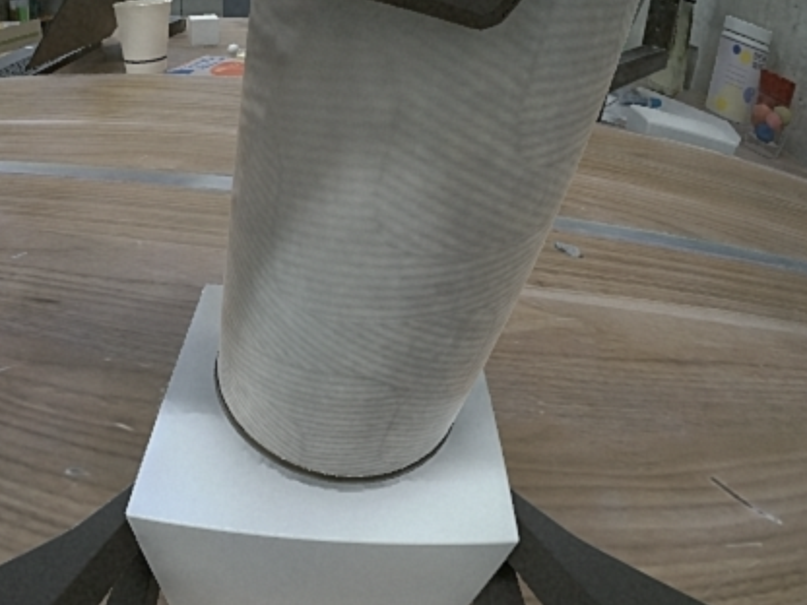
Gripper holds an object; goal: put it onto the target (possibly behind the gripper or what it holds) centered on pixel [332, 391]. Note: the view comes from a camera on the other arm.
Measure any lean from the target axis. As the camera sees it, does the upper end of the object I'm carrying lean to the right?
Yes
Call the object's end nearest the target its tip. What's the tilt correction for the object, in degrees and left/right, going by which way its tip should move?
7° right
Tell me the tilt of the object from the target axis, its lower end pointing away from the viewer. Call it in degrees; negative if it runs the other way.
+1
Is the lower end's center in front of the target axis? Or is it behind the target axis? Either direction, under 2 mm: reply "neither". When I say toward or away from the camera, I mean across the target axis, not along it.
neither
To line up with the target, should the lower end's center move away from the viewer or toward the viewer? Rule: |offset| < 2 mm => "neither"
neither
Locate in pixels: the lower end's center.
[338, 378]
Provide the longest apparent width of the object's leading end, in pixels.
245 px
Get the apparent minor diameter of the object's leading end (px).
180 px
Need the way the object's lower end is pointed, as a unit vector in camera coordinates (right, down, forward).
[-0.15, 0.80, 0.59]
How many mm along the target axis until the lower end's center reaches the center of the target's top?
3.3 mm
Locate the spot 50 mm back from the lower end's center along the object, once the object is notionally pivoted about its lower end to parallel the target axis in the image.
[363, 128]
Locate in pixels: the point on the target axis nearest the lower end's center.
[333, 379]
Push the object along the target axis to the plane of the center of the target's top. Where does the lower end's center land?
[337, 389]
